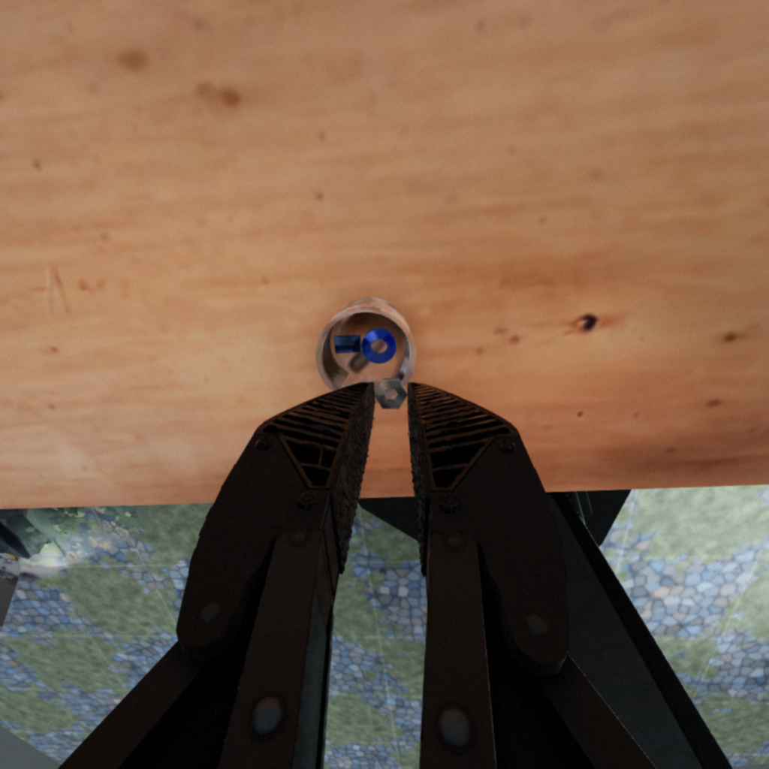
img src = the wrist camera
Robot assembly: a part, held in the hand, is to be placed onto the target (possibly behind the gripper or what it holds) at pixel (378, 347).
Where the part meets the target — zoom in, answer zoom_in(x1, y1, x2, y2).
zoom_in(320, 300, 460, 440)
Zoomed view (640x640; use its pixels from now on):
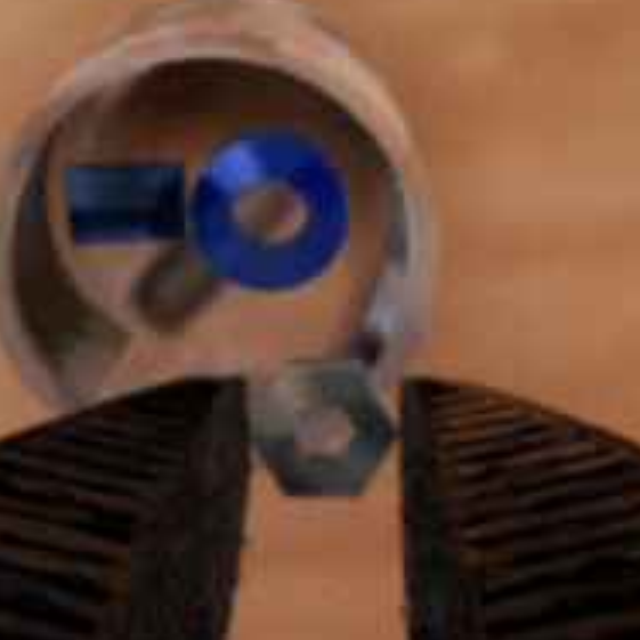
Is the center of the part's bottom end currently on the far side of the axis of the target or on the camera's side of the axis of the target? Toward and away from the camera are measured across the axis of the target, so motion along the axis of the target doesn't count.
Far side
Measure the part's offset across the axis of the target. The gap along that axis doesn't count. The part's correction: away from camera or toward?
Toward the camera.
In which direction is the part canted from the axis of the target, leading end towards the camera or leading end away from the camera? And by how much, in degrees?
Away, 12°
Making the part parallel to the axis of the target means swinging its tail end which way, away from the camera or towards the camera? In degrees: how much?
Away, 12°
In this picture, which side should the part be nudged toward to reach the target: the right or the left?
It should be nudged toward the left.
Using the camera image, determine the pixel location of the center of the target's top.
(267, 217)
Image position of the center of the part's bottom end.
(324, 421)
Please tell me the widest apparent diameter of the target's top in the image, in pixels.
158 px
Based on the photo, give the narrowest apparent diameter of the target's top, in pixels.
150 px
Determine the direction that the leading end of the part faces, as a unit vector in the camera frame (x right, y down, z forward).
[0.05, -0.20, 0.98]
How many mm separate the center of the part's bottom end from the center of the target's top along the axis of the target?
25 mm
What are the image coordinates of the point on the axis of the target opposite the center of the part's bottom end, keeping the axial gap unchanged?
(246, 305)
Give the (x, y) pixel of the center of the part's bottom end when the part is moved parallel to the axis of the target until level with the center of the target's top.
(334, 319)
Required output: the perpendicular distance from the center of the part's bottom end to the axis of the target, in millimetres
13 mm
